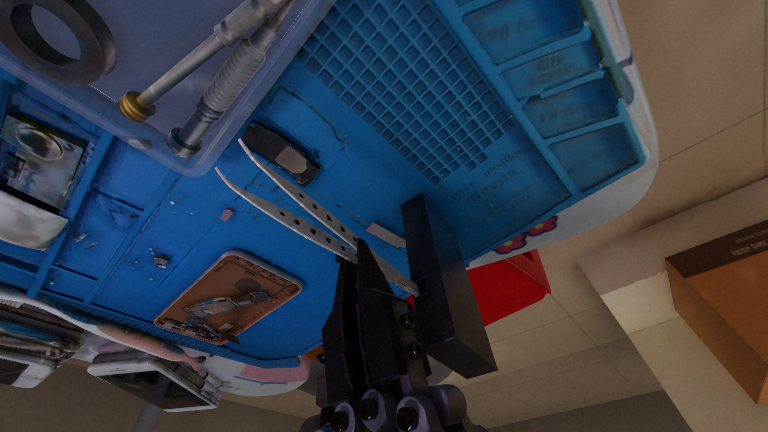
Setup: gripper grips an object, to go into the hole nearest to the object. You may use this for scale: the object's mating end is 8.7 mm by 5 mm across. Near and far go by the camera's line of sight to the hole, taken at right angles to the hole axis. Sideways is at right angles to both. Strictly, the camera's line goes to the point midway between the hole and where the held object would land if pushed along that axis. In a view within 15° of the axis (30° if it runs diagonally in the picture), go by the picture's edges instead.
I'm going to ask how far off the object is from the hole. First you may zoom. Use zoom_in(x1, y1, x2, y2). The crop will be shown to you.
zoom_in(370, 240, 470, 340)
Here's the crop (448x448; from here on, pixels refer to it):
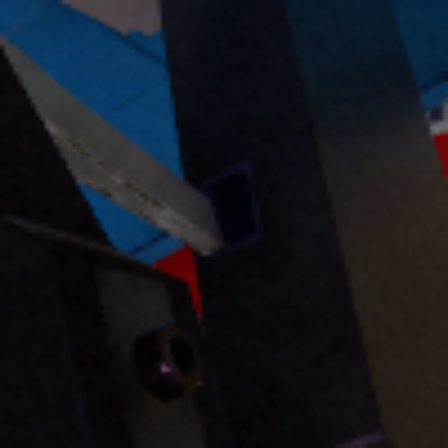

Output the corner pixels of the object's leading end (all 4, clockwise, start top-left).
x=190, y=210, x=209, y=197, x=224, y=245, x=205, y=258

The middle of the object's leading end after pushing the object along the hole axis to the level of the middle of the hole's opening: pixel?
x=222, y=240

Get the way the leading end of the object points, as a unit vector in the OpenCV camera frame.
[0.67, 0.55, 0.50]

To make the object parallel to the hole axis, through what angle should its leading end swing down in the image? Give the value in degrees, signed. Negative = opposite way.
4

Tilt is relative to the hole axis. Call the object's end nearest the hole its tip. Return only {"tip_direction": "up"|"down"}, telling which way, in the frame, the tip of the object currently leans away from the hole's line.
{"tip_direction": "up"}

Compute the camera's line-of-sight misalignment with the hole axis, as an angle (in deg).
42°

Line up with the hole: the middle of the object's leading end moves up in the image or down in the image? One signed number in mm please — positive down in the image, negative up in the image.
-4

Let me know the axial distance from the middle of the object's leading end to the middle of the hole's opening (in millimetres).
3 mm

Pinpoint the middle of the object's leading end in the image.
x=207, y=227

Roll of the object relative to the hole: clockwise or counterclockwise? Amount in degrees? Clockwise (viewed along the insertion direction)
Counterclockwise, 9°

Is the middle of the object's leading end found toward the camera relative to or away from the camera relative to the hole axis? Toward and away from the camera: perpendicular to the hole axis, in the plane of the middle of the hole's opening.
Toward

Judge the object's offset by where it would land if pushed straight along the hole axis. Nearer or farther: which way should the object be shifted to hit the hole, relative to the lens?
Farther

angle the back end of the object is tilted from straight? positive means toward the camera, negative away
-5°

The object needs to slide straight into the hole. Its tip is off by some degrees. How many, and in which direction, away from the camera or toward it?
5 degrees, toward the camera.

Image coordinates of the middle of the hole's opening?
x=231, y=209

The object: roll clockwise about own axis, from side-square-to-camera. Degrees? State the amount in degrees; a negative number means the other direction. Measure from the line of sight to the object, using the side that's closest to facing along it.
30

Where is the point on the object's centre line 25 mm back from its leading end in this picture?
x=66, y=131
